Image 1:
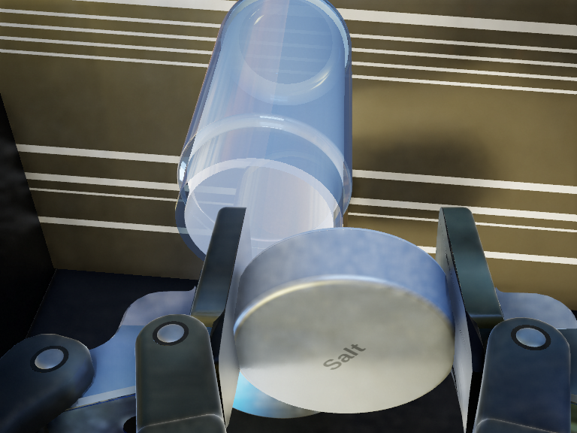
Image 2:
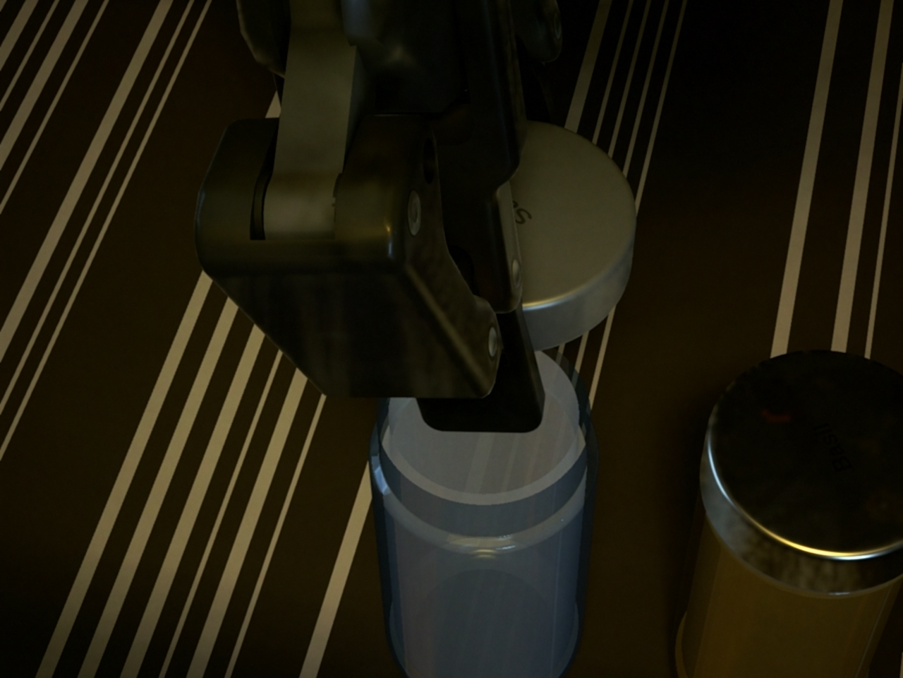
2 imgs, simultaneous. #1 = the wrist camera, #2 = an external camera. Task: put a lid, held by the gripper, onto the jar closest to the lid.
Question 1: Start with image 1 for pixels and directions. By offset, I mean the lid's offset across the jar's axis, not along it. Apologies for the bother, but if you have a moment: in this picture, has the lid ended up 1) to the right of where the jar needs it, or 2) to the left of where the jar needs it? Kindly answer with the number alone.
1

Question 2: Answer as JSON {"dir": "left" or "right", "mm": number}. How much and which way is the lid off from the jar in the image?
{"dir": "right", "mm": 20}

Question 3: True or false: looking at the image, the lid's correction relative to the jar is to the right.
False
